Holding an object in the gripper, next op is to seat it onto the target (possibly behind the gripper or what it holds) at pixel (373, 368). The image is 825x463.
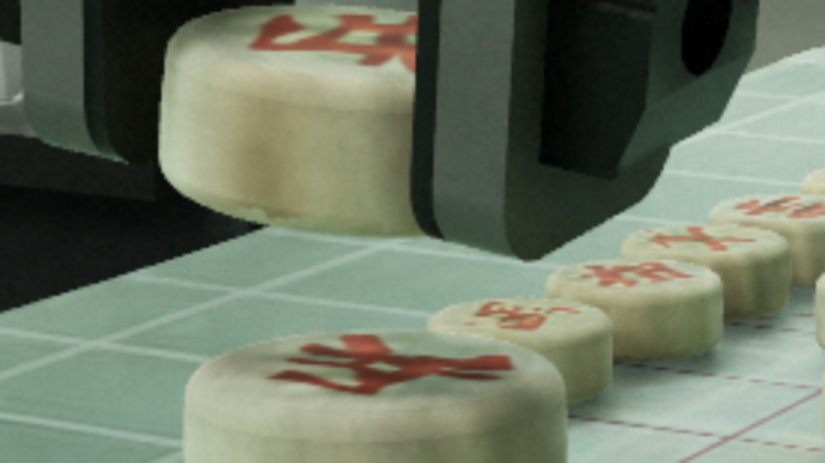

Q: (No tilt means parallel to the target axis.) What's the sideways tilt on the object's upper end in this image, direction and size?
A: Right, 6°
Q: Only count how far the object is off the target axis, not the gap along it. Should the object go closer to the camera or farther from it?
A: Closer
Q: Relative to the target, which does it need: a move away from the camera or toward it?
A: toward
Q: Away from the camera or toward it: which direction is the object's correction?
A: Toward the camera.
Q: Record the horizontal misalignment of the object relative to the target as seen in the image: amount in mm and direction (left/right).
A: 1 mm left
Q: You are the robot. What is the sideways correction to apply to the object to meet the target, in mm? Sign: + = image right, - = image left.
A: +1 mm
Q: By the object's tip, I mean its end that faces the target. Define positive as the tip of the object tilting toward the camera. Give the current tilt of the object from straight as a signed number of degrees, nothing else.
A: -4
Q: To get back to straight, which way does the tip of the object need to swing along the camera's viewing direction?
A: Toward the camera
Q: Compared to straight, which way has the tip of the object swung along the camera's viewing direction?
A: Away from the camera
